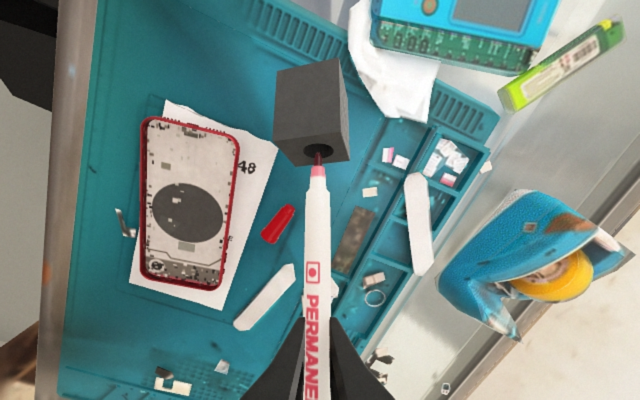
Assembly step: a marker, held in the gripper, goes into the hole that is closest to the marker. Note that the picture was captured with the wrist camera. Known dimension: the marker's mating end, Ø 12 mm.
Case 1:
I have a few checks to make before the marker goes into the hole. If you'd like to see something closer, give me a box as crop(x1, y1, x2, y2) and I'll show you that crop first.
crop(270, 130, 390, 250)
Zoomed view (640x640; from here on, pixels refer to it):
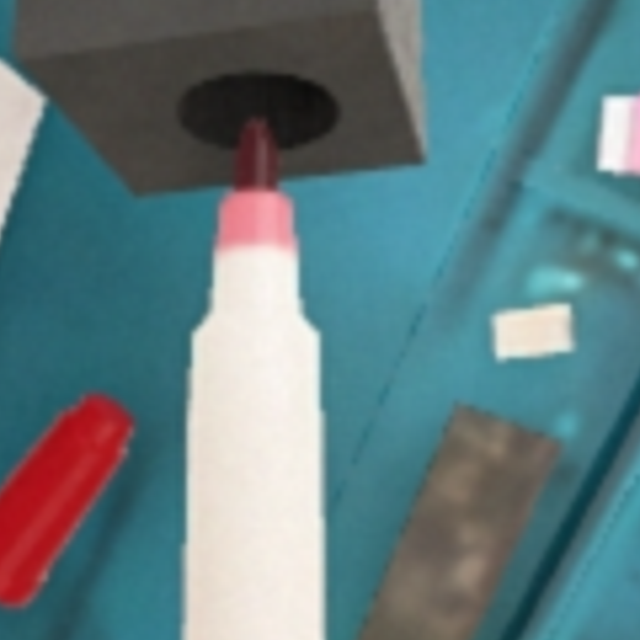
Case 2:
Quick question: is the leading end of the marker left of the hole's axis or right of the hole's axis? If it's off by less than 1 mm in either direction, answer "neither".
neither
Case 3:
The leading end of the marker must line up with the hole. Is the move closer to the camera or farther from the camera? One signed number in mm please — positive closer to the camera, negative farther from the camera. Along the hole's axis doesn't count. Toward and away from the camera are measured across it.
-0.4
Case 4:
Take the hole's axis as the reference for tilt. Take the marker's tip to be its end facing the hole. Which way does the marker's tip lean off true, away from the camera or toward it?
Toward
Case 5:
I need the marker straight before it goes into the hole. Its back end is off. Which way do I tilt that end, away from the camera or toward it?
Toward the camera.
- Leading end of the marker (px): [256, 119]
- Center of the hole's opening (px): [258, 114]
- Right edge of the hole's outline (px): [340, 114]
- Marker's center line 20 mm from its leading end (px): [255, 320]
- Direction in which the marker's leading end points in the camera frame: [0.00, -0.98, 0.22]
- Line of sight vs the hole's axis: 62°
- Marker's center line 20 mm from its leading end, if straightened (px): [255, 315]
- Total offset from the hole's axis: 0.4 mm
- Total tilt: 4°
